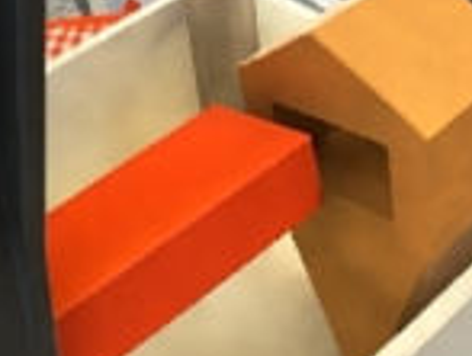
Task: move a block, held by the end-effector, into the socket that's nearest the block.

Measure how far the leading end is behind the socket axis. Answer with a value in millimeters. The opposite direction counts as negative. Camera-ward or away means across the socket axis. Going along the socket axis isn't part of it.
7.4

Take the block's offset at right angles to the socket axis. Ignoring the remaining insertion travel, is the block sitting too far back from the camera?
Yes.

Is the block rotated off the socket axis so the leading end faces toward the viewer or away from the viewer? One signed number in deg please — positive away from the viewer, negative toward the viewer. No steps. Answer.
1

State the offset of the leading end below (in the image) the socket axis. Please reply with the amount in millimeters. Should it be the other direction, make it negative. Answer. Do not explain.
-8.6

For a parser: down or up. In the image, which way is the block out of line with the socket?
up

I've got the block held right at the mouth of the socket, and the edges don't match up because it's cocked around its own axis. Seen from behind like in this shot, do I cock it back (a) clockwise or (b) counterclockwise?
a

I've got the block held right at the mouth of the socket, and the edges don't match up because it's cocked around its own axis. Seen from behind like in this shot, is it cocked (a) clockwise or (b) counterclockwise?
b

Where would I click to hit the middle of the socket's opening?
[331, 159]

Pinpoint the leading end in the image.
[268, 151]

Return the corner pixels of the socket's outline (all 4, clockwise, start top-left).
[270, 100], [387, 146], [394, 222], [285, 170]

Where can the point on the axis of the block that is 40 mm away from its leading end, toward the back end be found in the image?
[109, 263]

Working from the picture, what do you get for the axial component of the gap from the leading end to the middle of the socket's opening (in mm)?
6.0 mm

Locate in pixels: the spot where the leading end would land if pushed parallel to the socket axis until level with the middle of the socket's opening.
[289, 136]

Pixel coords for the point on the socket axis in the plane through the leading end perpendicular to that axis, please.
[311, 175]

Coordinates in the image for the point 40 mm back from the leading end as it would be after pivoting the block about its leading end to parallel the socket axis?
[111, 266]

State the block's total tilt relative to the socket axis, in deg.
1°
